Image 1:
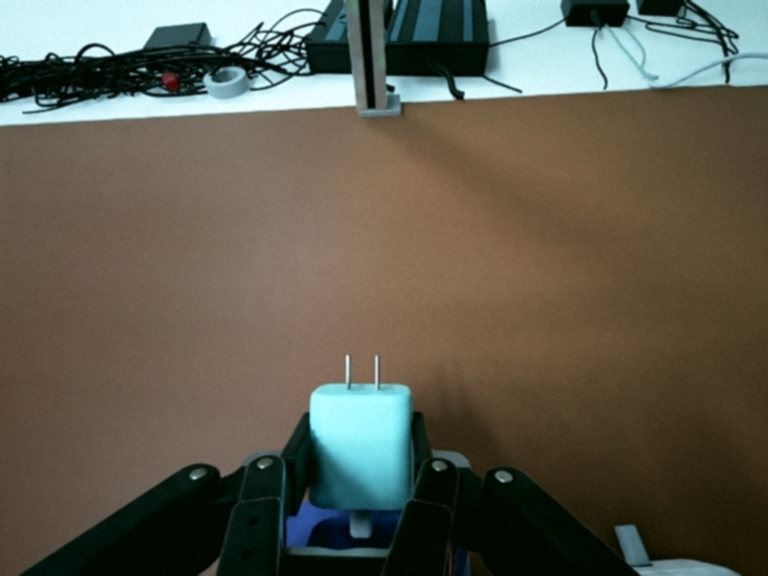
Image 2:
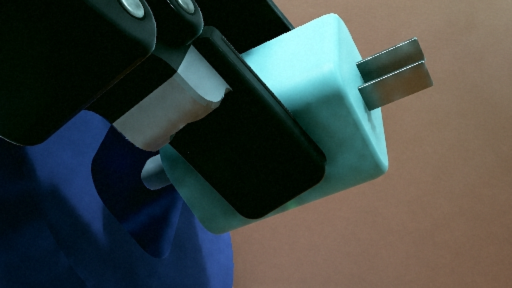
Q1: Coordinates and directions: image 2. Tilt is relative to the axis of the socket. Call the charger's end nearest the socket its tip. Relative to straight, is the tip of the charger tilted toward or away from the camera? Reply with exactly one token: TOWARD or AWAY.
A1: AWAY
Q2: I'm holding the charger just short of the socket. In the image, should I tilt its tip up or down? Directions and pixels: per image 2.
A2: Down
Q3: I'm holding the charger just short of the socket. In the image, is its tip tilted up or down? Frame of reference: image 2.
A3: Up
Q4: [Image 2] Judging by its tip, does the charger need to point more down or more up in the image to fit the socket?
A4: down
